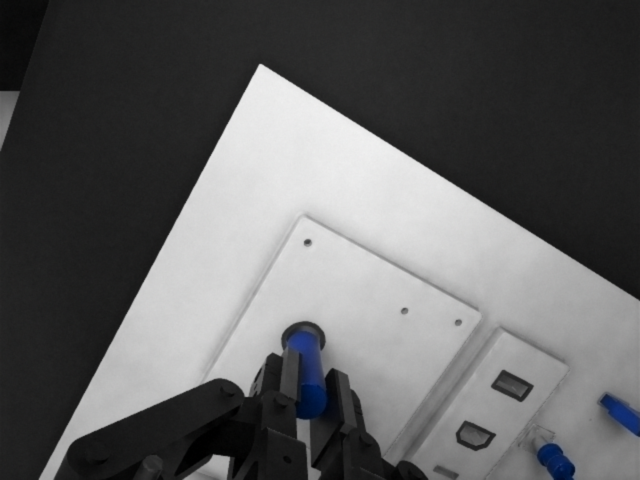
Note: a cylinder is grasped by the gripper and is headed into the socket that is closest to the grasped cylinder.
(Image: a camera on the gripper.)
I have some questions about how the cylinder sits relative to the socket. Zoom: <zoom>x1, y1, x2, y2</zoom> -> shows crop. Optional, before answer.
<zoom>200, 310, 350, 460</zoom>
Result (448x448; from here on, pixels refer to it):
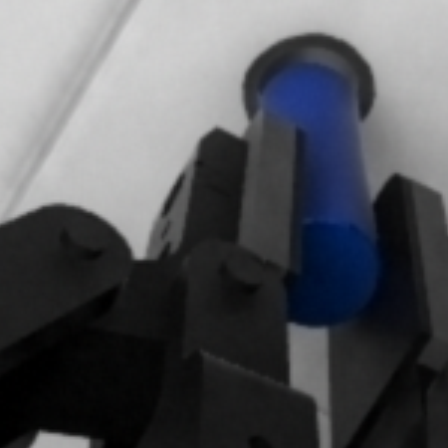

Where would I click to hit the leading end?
[308, 107]

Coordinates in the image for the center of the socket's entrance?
[307, 93]

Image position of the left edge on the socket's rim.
[256, 103]

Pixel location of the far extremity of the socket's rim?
[316, 137]

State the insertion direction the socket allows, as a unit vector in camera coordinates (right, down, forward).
[-0.13, -0.30, 0.95]

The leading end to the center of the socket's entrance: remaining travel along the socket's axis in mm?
4 mm

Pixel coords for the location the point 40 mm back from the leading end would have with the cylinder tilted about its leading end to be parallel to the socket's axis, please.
[335, 256]

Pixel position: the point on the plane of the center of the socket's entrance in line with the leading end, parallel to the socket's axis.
[305, 95]

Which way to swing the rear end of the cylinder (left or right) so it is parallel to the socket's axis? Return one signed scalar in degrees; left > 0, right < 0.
-3

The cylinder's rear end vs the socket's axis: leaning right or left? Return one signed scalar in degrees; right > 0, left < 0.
-3

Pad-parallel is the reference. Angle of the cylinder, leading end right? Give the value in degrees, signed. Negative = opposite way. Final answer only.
-1

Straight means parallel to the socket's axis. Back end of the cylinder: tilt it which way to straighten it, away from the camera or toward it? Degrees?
Away from the camera, 5°
